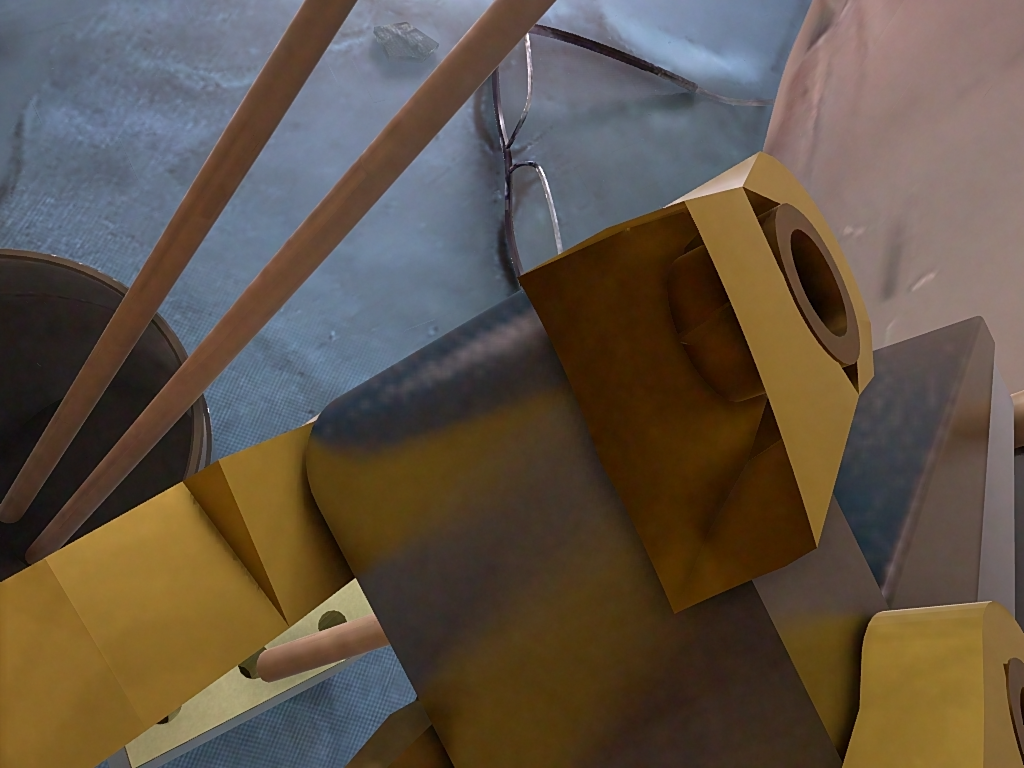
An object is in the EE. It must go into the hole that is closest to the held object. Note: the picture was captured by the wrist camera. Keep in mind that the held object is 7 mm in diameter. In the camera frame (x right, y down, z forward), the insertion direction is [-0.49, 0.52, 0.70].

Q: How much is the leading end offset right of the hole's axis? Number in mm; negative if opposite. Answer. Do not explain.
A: 1.2
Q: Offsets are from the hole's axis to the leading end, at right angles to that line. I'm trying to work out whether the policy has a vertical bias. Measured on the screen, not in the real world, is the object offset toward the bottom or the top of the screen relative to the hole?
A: Bottom
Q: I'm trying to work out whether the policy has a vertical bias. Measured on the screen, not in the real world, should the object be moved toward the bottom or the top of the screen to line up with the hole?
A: Top
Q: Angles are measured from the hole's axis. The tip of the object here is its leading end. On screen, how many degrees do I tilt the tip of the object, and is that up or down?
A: 3.7°, up
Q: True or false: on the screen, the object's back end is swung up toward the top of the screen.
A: True
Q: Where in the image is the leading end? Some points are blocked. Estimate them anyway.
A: [267, 666]
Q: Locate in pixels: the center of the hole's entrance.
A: [255, 661]
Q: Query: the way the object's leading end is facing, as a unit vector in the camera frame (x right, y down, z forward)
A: [-0.82, 0.40, 0.42]
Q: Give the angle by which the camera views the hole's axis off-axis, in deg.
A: 16.3°
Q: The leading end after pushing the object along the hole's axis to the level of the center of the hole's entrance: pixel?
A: [257, 676]
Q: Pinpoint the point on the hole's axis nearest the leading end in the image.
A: [265, 651]
